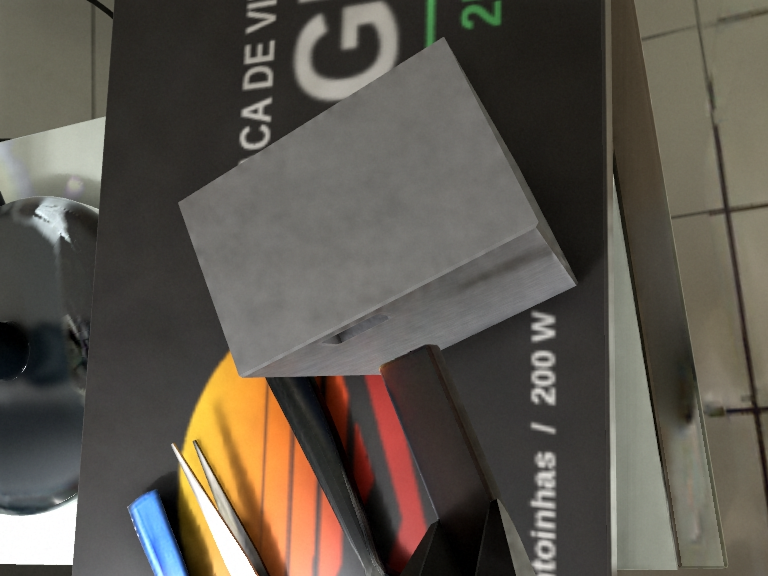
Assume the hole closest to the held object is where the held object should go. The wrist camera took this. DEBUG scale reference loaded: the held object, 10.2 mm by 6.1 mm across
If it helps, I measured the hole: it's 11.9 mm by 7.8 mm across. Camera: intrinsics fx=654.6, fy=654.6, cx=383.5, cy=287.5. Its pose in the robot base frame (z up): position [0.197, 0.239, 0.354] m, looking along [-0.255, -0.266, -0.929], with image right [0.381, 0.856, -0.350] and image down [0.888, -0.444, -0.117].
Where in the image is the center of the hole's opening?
(357, 329)
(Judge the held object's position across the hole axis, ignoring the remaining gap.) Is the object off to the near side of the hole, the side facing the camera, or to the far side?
near
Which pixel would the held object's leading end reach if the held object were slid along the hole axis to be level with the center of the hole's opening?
(389, 312)
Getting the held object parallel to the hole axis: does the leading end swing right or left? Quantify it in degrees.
1 degree left
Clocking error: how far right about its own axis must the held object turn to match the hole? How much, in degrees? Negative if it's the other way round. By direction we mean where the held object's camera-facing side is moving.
2
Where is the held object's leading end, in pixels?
(407, 354)
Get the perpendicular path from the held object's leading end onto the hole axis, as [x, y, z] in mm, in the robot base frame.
[0.0, -7.1, -0.7]
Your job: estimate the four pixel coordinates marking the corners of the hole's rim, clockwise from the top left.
(320, 342), (377, 313), (392, 317), (338, 344)
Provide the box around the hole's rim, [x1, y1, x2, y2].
[320, 313, 392, 344]
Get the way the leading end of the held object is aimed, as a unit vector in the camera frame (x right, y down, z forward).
[-0.37, -0.90, 0.25]
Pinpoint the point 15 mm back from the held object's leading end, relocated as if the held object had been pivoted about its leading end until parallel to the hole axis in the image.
(442, 436)
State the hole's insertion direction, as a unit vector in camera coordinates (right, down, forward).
[-0.38, -0.89, 0.26]
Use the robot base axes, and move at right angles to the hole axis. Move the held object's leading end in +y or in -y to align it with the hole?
-y
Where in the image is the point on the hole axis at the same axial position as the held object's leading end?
(374, 371)
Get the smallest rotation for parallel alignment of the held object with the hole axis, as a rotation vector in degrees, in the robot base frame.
[0, 0, 1]
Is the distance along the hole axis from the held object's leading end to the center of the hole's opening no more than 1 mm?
no
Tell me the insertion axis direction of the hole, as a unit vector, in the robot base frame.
[-1.00, 0.00, 0.00]
